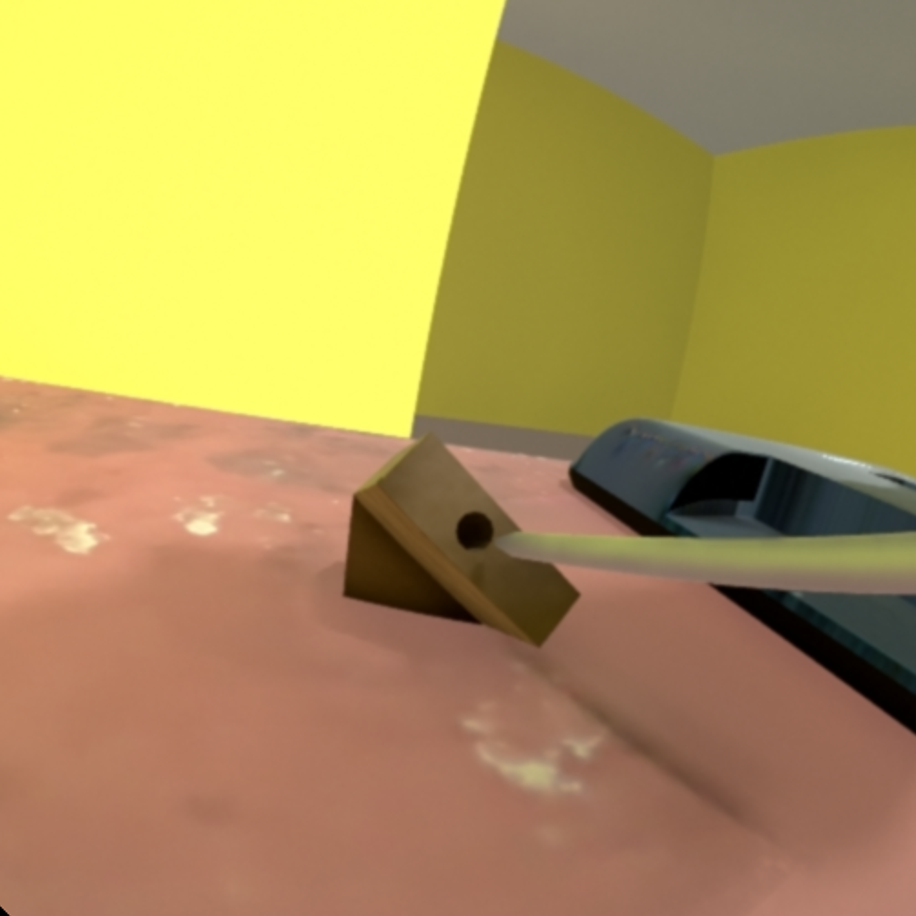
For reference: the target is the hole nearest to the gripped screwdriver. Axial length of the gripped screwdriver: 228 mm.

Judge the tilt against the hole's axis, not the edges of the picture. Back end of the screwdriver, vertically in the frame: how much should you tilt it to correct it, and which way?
2°, up

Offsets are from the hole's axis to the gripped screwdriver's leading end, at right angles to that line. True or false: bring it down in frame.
False

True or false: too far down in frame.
True

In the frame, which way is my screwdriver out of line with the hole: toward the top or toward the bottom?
bottom

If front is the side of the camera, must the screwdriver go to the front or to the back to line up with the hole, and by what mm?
To the front, 2.4 mm.
